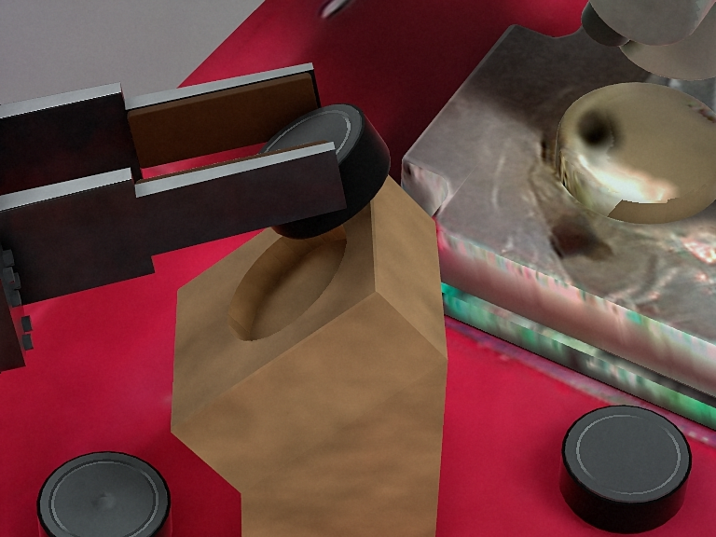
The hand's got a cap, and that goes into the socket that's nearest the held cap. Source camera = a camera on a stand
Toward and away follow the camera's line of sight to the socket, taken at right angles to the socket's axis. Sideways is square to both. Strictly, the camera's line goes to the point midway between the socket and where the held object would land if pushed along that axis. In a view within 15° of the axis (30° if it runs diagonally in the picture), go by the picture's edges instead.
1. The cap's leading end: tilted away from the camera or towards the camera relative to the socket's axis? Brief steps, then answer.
Leading end at (332, 191)
10 mm back along its center line: (311, 162)
If it were straight, that would be at (306, 166)
The difference has a component of 0.5 px towards the camera
At about 1.8 px/mm, that's 0.5 / 1.8 = 0.3 mm
Its rear end leans asin(0.3 / 10) = 2° that way, so its leading end points away from the camera
Final answer: away
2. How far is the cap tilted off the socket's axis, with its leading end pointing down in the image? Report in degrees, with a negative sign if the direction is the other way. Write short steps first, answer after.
Leading end at (332, 191)
10 mm back along its center line: (311, 162)
If it were straight, that would be at (306, 166)
The difference has a component of 5.7 px up in the image
At about 4.12 px/mm, that's 5.7 / 4.12 = 1.4 mm
Its rear end leans asin(1.4 / 10) = 8° that way, so its leading end points down in the image
Final answer: 8
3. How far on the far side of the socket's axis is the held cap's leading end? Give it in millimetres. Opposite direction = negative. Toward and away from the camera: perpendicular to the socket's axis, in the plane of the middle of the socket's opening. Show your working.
Leading end at (332, 191), socket at (286, 278)
Gap along the axis ≈ 10.1 mm
Pushed straight in, it lands at (359, 217)
Its miss has a component of 9.7 px towards the camera
Scale that way ≈ 1.86 px/mm
Offset = 9.7 / 1.86 = 5.2 mm
Final answer: -5.2
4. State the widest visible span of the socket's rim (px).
155 px
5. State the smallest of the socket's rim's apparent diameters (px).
71 px
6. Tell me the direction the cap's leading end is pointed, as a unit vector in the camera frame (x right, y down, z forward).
[0.52, 0.70, 0.49]
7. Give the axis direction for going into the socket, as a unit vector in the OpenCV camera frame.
[0.63, 0.61, 0.47]
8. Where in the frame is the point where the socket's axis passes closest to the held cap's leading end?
(259, 253)
